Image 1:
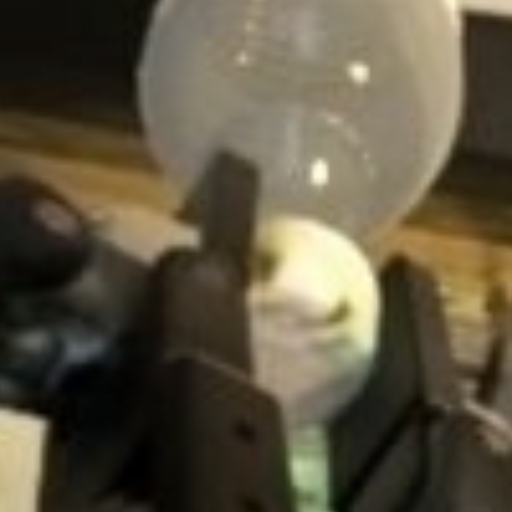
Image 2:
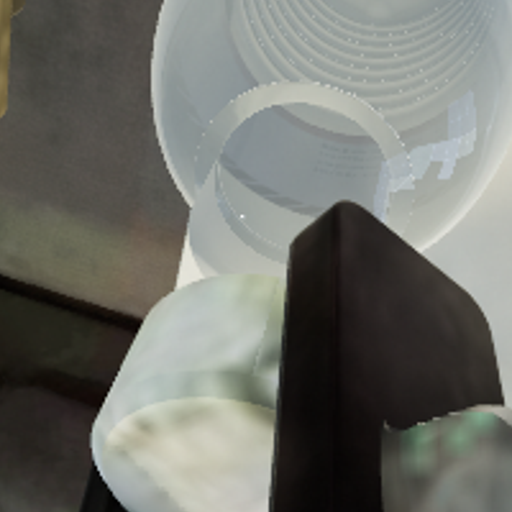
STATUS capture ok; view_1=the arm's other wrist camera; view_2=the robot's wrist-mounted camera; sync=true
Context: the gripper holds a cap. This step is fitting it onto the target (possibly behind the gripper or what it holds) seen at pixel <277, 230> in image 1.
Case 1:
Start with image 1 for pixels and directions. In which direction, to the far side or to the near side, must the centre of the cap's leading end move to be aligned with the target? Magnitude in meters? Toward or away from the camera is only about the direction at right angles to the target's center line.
far side, 0.0023 m

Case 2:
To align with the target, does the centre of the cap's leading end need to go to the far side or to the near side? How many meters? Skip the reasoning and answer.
far side, 0.0023 m

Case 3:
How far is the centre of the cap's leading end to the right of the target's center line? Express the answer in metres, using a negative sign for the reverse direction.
0.0024

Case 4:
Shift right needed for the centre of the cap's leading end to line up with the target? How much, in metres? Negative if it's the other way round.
-0.0024
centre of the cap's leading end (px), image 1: (283, 296)
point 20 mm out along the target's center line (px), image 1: (265, 310)
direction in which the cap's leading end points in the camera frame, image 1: [0.13, -0.36, 0.92]
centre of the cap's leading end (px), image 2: (264, 378)
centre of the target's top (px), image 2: (283, 249)
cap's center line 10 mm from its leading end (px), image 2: (244, 455)
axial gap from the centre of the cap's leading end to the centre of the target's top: 0.0189 m
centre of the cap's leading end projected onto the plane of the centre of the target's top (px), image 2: (295, 269)
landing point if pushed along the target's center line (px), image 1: (294, 221)

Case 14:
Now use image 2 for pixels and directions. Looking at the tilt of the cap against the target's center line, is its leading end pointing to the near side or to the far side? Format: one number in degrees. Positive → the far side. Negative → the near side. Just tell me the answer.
1

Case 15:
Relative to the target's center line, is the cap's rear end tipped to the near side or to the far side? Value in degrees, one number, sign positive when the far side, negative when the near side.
-1

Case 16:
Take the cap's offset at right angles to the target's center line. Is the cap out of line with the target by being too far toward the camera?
No
